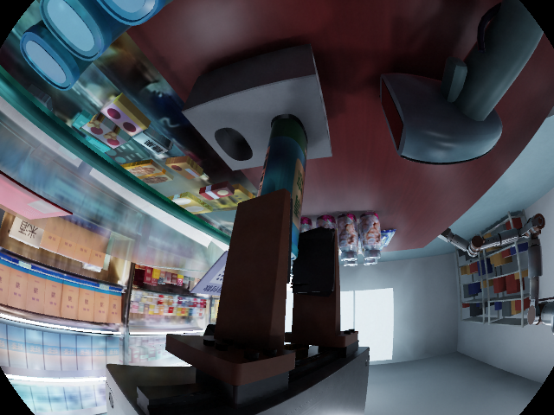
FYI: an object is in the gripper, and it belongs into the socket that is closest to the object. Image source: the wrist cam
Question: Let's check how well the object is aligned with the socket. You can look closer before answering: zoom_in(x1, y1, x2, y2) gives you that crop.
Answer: zoom_in(210, 100, 350, 240)
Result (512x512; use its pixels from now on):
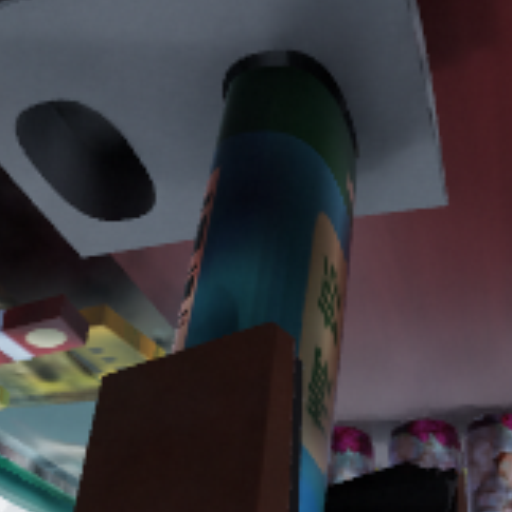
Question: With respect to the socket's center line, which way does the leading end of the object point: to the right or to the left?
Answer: Right
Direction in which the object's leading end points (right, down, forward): [0.14, -0.91, 0.40]
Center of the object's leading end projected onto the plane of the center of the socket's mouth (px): [294, 128]
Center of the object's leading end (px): [294, 141]
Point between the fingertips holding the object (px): [305, 438]
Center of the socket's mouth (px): [293, 126]
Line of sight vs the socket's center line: 47.8°
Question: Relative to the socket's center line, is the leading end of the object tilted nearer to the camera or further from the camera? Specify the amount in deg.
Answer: 0.6° further
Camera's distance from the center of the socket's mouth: 15.4 cm
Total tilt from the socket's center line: 5.8°
